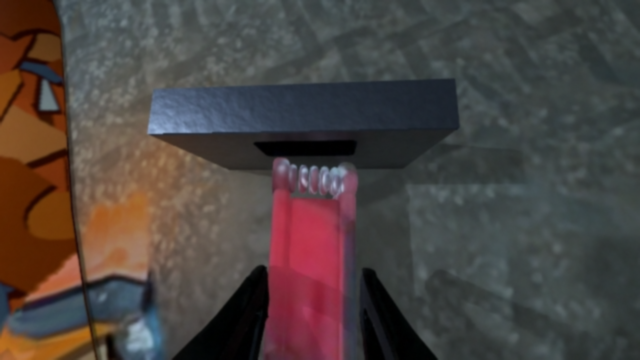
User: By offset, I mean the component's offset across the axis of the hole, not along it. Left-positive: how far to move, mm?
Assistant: 3.7 mm
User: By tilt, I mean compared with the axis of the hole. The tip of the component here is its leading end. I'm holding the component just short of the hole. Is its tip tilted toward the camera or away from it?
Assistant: Away from the camera.
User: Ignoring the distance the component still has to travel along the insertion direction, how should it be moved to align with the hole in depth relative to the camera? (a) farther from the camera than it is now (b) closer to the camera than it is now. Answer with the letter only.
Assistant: b
